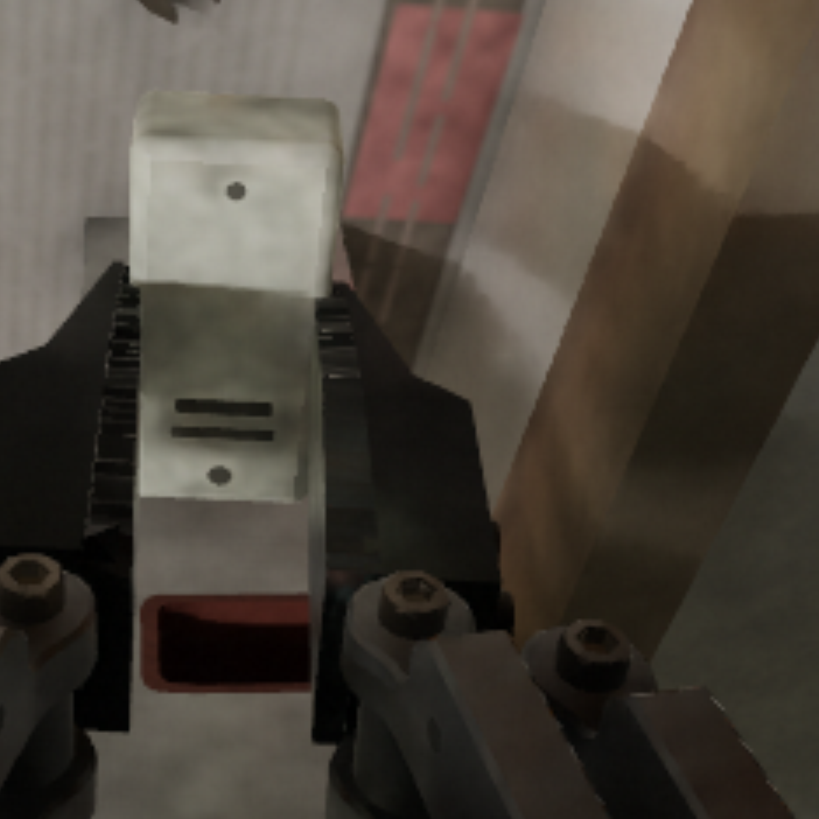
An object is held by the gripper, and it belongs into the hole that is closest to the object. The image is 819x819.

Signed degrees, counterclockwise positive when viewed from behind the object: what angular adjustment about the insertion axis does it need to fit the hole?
+4
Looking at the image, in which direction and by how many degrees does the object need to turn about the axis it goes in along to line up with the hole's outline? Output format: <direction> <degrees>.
counterclockwise 4
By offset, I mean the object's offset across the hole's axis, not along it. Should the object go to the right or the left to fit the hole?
It should go to the right.
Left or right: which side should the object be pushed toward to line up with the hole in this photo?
right
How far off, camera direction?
6 mm too far from the camera.
